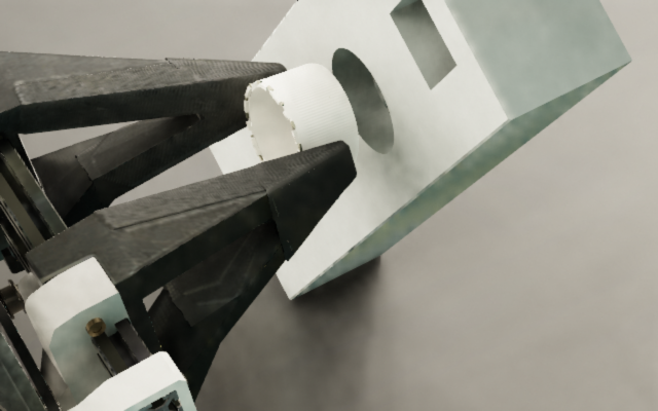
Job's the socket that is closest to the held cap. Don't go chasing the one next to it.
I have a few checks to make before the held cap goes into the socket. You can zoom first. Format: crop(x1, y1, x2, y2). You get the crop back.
crop(230, 0, 460, 230)
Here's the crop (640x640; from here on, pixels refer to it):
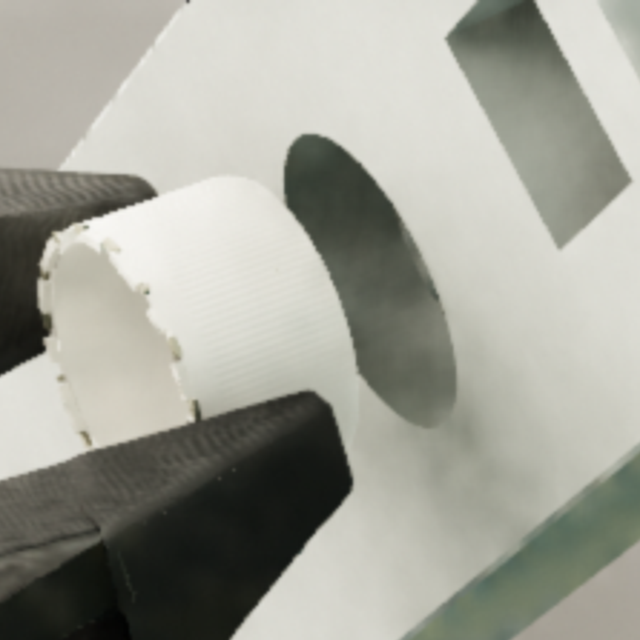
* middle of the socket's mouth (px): [369, 281]
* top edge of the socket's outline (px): [299, 135]
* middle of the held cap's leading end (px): [284, 318]
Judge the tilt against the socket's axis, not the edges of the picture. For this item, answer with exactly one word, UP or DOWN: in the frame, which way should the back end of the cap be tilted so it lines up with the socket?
DOWN
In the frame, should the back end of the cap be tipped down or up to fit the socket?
down
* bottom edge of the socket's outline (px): [438, 427]
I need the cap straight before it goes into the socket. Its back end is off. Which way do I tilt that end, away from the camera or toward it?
Away from the camera.
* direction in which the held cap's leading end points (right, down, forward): [0.86, -0.34, 0.38]
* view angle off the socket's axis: 69°
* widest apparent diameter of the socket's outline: 322 px
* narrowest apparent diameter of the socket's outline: 114 px
